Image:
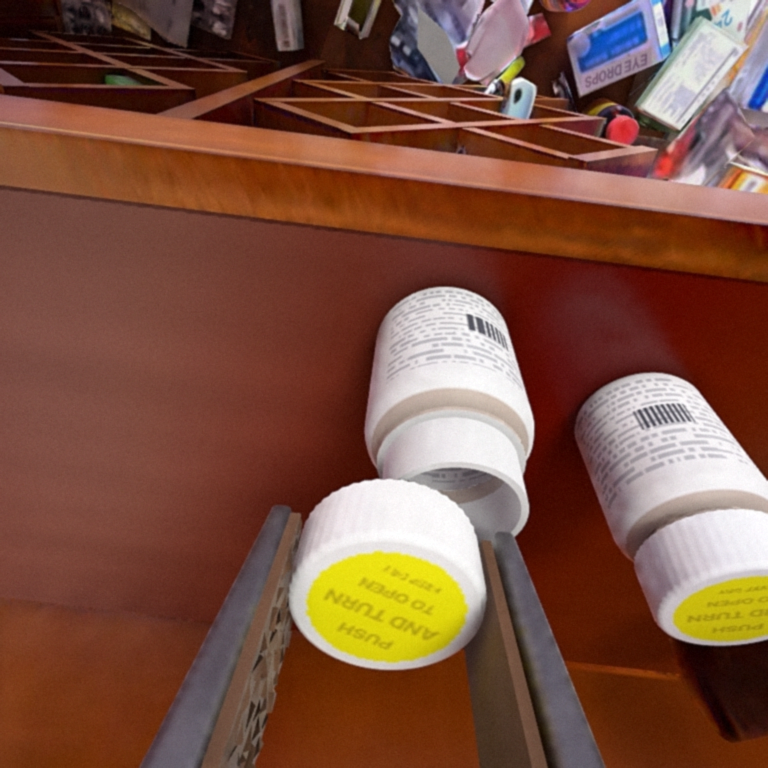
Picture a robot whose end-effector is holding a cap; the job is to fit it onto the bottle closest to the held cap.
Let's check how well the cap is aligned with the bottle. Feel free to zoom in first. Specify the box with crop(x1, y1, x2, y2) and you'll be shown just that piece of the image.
crop(200, 368, 600, 768)
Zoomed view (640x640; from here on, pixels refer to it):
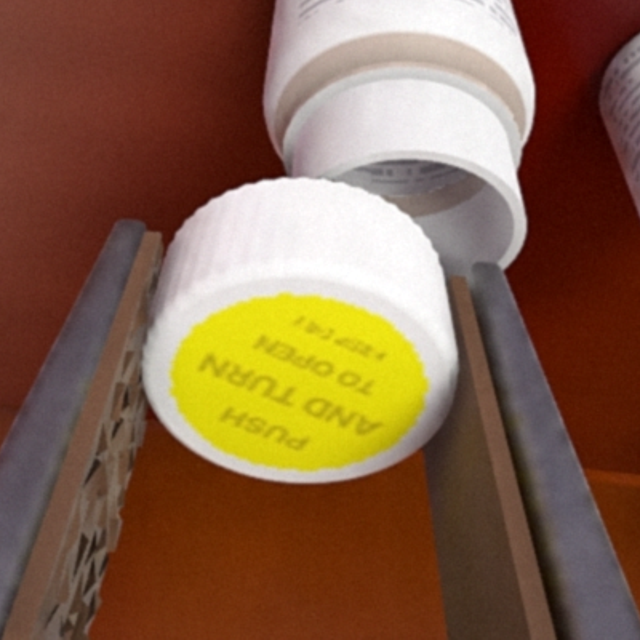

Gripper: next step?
Swing the cap's tail end 10° further from the camera, pivoting on its leading end. Shift the cap 13.7 mm to the right and 6.4 mm nearer to the camera. Then guide it straight on.

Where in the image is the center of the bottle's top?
(405, 233)

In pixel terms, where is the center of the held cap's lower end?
(301, 290)

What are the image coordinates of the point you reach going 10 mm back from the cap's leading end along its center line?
(299, 353)

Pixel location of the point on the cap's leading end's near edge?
(296, 177)

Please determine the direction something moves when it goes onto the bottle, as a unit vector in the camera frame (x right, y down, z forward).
[0.06, -0.60, 0.80]

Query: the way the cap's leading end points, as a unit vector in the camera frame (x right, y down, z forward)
[0.04, -0.44, 0.89]

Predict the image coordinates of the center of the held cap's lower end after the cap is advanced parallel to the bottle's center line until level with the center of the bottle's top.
(303, 261)

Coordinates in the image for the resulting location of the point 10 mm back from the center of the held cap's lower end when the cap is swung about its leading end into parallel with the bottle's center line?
(297, 362)

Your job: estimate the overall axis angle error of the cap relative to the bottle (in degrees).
10
